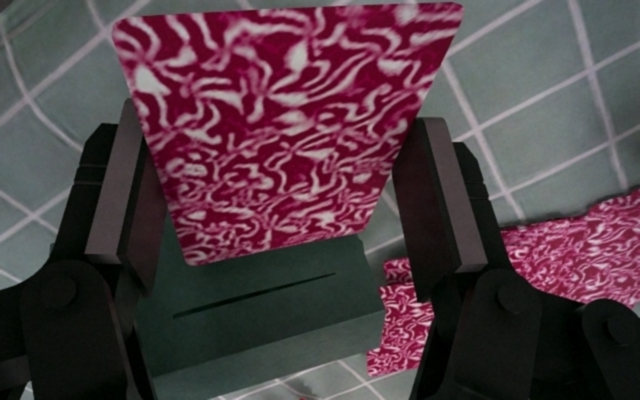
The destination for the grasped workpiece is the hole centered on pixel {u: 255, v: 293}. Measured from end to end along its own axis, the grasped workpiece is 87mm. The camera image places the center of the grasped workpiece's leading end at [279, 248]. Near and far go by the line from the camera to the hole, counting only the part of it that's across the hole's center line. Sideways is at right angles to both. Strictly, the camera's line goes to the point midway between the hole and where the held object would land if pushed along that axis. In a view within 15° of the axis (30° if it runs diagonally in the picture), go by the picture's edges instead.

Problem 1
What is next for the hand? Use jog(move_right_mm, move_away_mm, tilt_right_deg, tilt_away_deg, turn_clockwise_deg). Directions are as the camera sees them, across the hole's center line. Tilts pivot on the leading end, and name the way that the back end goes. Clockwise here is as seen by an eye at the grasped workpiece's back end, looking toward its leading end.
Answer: jog(-12.1, -1.8, -8, 7, 0)
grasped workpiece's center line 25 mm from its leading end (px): [283, 208]
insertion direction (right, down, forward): [0.05, 0.57, 0.82]
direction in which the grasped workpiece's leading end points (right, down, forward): [-0.12, 0.51, 0.85]
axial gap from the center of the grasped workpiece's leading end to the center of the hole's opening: 21 mm
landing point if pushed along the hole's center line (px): [287, 277]
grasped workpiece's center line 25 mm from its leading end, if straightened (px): [268, 203]
